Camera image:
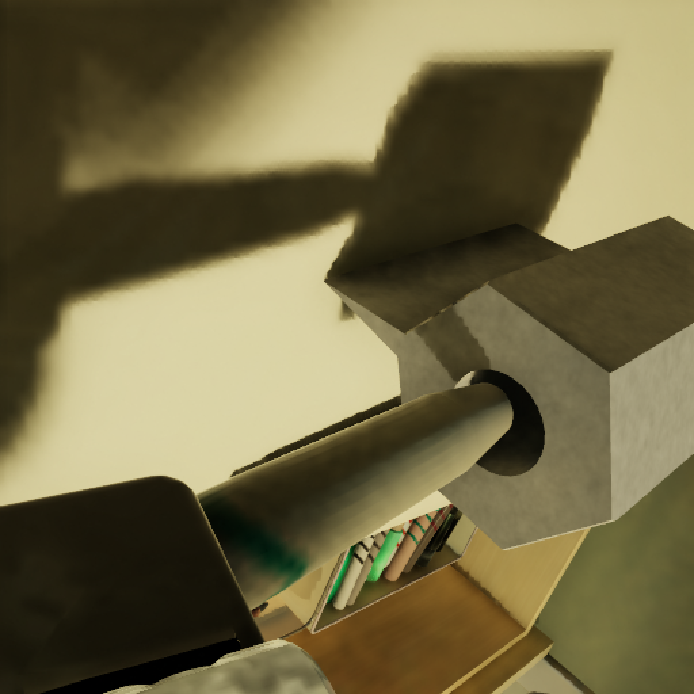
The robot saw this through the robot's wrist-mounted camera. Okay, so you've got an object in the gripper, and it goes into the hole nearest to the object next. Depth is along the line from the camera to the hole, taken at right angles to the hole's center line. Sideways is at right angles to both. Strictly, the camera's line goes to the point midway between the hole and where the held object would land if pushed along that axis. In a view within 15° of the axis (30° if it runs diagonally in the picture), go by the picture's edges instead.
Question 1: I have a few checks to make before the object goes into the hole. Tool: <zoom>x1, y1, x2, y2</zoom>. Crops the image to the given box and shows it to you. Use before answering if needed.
<zoom>290, 170, 670, 550</zoom>
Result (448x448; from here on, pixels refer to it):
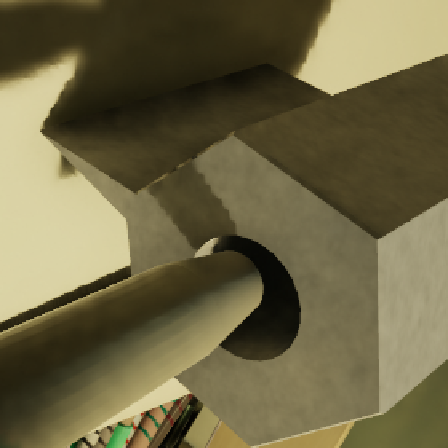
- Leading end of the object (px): x=237, y=281
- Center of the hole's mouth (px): x=242, y=298
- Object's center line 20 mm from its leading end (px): x=136, y=334
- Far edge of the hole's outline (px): x=199, y=321
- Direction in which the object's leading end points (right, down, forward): [0.70, -0.26, 0.66]
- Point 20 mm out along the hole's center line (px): x=146, y=353
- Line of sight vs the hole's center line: 41°
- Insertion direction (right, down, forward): [0.69, -0.26, 0.67]
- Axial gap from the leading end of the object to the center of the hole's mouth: 2 mm
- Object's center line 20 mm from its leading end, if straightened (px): x=138, y=335
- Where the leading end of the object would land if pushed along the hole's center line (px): x=245, y=276
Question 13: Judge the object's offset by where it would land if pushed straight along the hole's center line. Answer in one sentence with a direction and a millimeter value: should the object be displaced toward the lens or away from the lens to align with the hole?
It should be displaced 2 mm away from the lens.
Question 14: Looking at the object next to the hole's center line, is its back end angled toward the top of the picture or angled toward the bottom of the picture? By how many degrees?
1° up
